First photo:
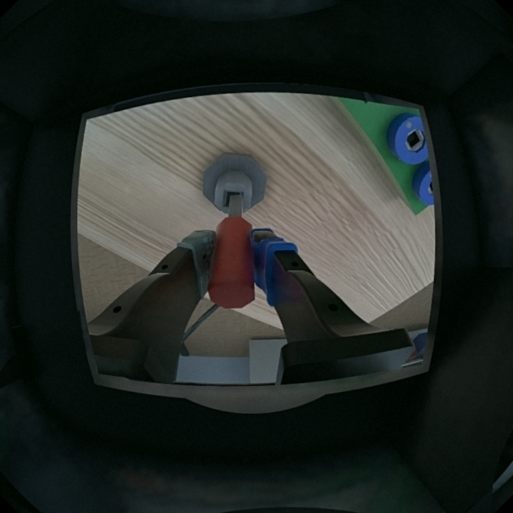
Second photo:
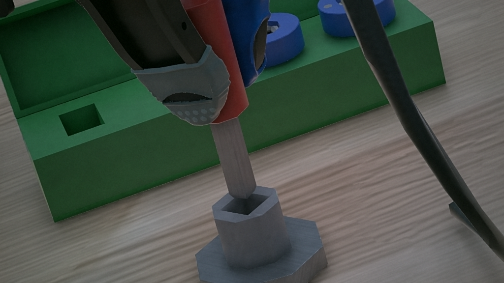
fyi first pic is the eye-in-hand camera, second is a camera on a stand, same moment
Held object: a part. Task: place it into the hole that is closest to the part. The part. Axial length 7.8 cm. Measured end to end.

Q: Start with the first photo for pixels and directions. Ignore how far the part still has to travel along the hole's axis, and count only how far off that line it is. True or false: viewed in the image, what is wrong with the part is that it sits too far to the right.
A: True

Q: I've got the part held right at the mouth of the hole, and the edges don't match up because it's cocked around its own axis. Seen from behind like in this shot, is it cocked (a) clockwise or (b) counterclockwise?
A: b

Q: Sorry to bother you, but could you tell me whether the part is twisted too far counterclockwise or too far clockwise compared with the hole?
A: Counterclockwise

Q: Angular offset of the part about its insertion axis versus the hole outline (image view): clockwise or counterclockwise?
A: counterclockwise

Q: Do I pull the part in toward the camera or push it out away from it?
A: Push it out away from the camera, 1.6 mm.
